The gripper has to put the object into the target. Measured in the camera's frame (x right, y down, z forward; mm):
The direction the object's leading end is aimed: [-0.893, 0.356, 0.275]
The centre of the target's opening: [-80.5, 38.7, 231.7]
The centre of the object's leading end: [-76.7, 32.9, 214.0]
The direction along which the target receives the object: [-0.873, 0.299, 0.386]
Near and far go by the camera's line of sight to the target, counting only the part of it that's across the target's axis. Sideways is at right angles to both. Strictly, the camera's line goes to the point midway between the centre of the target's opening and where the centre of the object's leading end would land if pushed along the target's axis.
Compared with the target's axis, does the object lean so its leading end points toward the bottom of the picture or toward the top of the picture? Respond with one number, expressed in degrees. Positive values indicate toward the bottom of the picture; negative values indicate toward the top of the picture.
3
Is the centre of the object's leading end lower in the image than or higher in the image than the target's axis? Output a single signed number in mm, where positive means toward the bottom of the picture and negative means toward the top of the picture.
-3.5
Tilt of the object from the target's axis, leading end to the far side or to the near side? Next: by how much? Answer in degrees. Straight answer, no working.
Near side, 7°
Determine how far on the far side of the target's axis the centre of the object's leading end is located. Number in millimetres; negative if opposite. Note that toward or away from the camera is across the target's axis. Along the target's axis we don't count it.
-14.4
